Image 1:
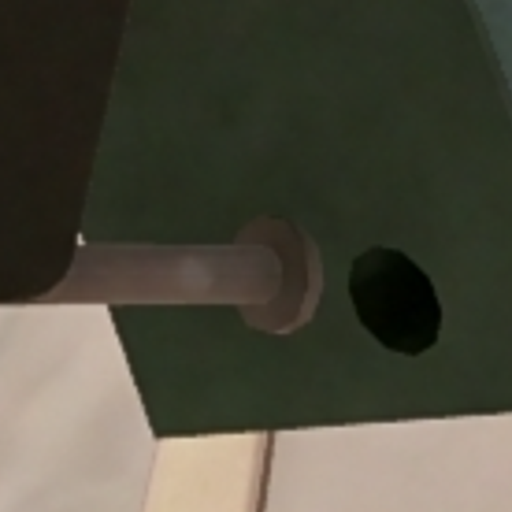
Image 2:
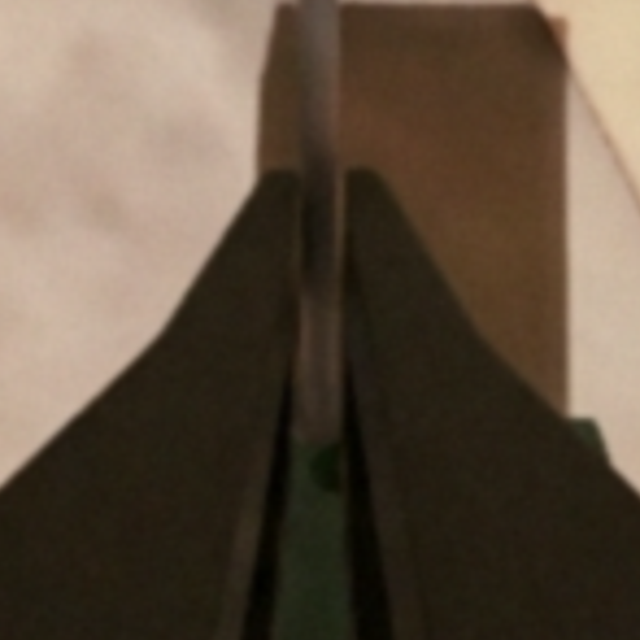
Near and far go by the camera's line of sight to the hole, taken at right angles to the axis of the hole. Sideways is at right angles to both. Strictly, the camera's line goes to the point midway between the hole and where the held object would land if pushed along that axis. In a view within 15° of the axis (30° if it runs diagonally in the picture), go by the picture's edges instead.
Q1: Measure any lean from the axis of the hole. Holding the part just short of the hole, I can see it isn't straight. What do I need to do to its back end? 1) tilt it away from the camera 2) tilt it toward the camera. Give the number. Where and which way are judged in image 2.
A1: 1
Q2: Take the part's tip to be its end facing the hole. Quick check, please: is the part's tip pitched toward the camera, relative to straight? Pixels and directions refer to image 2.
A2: No
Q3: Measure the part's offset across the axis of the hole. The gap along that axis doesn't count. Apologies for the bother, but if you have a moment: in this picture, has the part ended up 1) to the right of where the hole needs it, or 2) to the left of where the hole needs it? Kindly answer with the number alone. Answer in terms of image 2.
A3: 2
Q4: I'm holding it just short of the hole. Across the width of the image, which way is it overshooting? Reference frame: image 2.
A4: To the left.
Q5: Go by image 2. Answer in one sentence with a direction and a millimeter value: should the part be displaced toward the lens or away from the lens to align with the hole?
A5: It should be displaced 5.7 mm away from the lens.
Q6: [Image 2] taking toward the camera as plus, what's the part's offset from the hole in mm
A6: +5.7 mm
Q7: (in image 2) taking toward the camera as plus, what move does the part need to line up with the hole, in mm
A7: -5.7 mm
